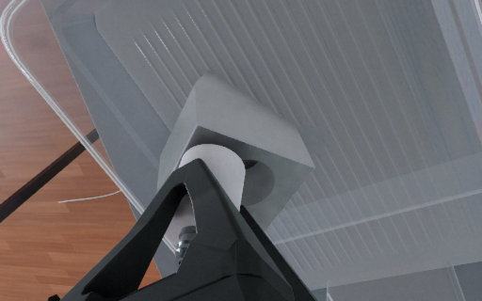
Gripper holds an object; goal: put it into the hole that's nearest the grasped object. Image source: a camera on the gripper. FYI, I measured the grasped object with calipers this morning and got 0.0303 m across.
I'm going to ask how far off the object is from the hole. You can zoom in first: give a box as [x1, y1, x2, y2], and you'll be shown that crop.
[130, 50, 340, 260]
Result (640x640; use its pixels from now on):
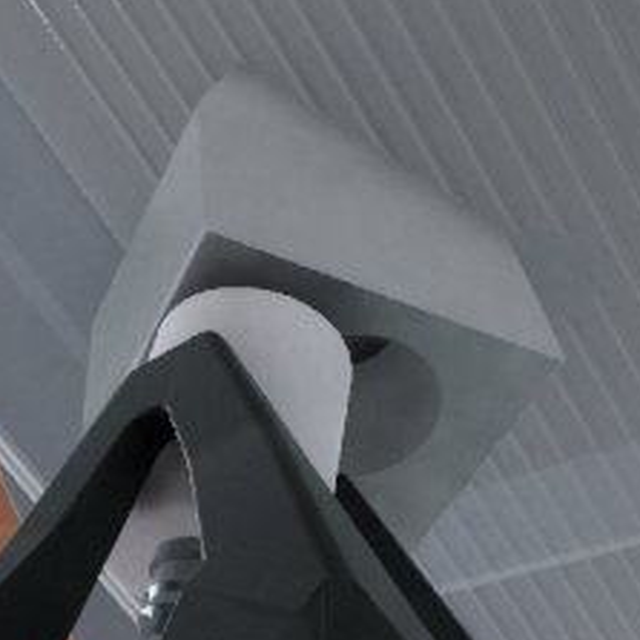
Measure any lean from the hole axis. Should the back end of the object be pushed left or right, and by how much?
Right, 14.9°
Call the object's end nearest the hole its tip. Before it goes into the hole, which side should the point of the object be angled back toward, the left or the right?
It should be angled back toward the left.
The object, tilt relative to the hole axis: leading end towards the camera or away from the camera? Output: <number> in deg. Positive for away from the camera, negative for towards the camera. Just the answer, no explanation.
-6.2
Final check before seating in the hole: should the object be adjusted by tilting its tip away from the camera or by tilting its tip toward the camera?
It should be adjusted by tilting its tip 6.2° away from the camera.
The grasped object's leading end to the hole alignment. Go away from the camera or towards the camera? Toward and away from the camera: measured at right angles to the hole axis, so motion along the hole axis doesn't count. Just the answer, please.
away
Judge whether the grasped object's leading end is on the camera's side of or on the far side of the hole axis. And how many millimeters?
camera's side, 19 mm
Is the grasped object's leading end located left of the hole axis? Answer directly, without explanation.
yes
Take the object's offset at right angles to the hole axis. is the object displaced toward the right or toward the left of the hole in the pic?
toward the left
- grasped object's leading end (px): [255, 354]
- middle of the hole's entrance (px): [348, 410]
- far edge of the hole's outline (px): [356, 477]
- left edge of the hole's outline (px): [253, 425]
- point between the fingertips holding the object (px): [245, 429]
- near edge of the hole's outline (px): [339, 336]
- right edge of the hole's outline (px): [442, 395]
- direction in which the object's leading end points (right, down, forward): [0.12, -0.69, 0.72]
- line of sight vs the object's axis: 47.6 deg
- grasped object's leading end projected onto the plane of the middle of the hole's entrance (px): [253, 334]
